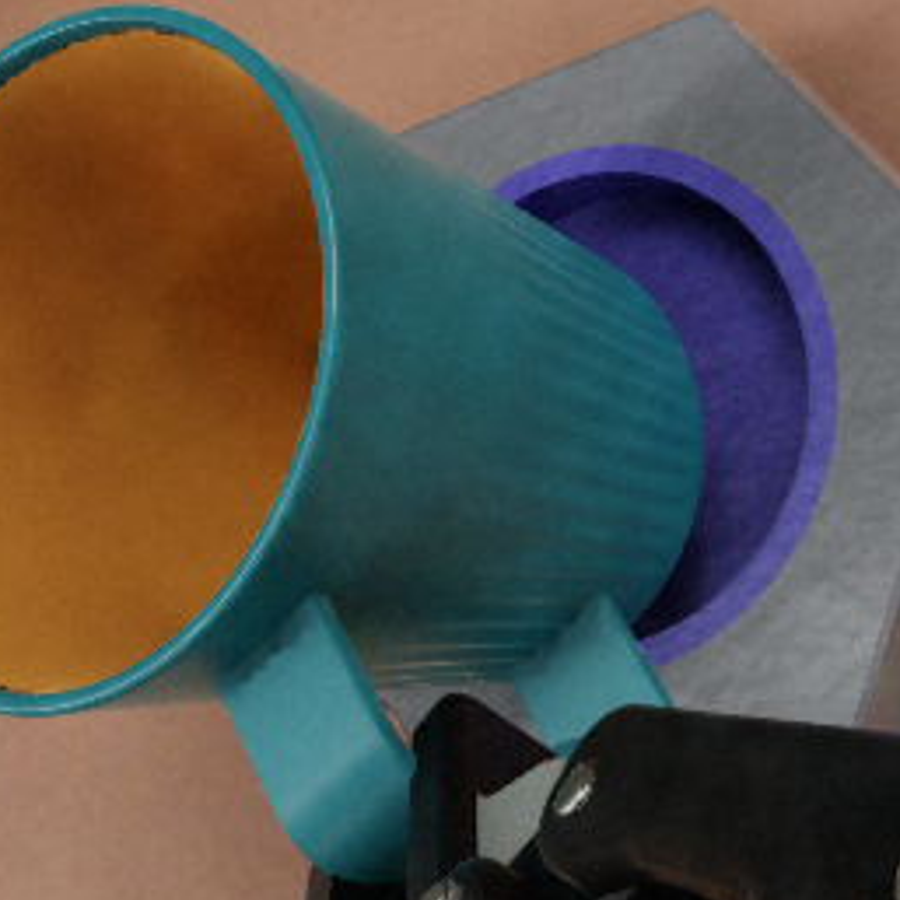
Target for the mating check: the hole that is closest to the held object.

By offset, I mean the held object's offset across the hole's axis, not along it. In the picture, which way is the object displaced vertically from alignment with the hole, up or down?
Down
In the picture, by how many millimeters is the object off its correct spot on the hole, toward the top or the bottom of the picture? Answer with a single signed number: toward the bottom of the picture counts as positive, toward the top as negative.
+11.4 mm
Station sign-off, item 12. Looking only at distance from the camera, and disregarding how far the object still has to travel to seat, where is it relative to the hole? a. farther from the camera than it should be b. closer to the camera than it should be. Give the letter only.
a
